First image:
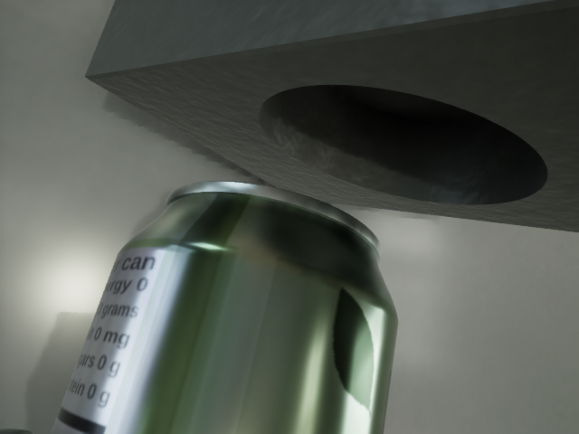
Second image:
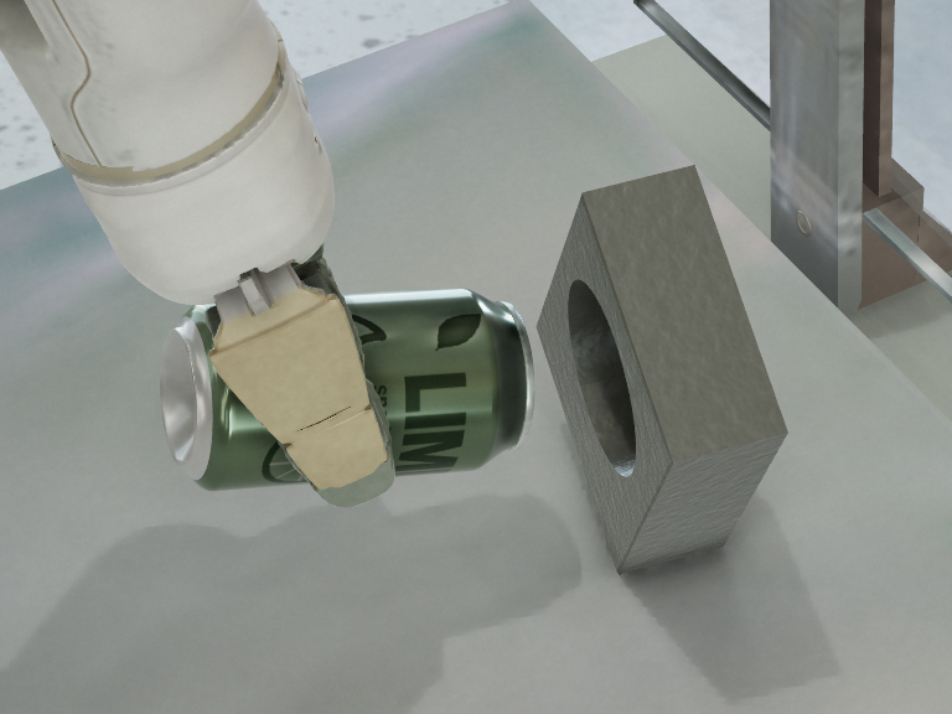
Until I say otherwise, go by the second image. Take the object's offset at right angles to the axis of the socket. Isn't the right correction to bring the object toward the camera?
Yes
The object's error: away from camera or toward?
Away from the camera.
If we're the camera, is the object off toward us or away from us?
away from us
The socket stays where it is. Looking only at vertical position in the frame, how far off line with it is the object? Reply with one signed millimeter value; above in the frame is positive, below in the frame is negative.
+8.9 mm
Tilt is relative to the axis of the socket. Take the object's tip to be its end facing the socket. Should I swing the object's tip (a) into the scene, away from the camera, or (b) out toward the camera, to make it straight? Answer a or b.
b
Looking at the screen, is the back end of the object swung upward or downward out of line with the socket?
upward
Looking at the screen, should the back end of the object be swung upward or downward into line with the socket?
downward
